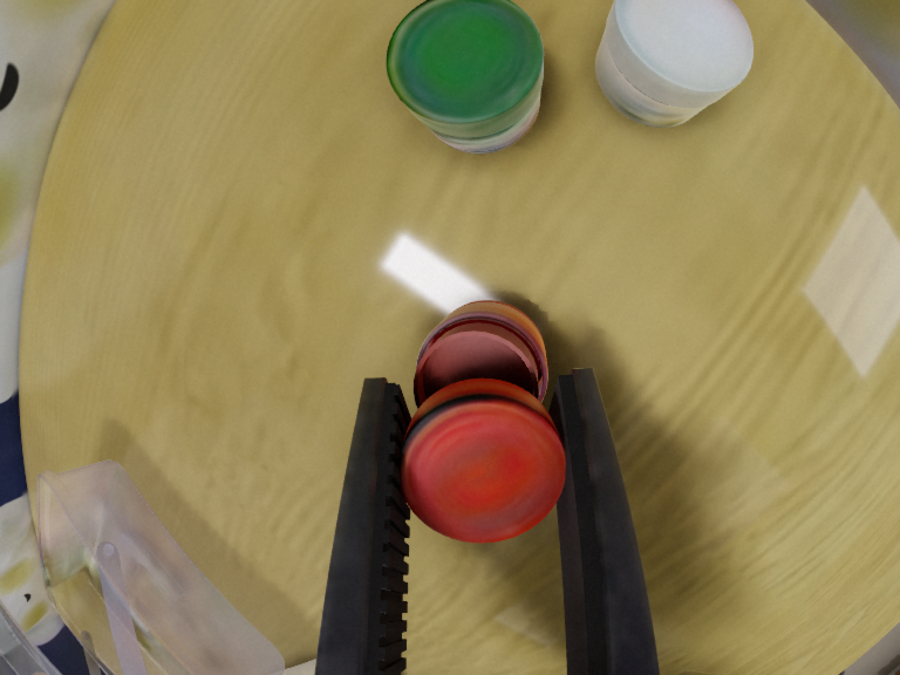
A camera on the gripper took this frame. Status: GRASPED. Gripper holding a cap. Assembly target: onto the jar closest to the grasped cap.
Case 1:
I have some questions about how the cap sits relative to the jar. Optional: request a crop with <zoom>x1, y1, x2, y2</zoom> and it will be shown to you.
<zoom>280, 270, 600, 590</zoom>
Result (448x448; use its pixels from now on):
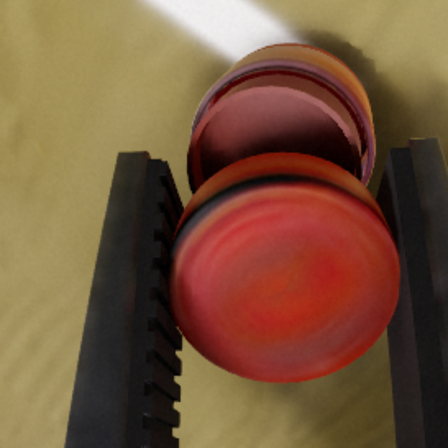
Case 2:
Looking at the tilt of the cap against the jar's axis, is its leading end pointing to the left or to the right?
left
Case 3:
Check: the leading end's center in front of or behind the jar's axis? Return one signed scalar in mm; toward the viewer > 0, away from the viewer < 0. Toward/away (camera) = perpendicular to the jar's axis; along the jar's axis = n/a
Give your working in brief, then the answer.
Leading end at x=282, y=255, jar at x=272, y=173
Gap along the axis ≈ 5.0 mm
Pushed straight on, it lands at x=285, y=240
Its miss has a component of 61.6 px away from the viewer
Scale that way ≈ 5.63 px/mm
Offset = 61.6 / 5.63 = 10.9 mm
Answer: -10.9
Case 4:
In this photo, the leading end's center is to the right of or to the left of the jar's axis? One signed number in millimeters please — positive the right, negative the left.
5.0
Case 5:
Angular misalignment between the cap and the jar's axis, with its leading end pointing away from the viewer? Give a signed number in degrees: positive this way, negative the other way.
6
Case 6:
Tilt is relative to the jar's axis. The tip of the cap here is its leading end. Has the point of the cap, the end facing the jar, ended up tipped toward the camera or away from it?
Away from it
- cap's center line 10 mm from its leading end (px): x=283, y=284
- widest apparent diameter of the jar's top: 177 px
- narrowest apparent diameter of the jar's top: 163 px
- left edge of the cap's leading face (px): x=177, y=228
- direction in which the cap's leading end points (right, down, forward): [0.06, -0.16, 0.99]
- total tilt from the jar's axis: 8°
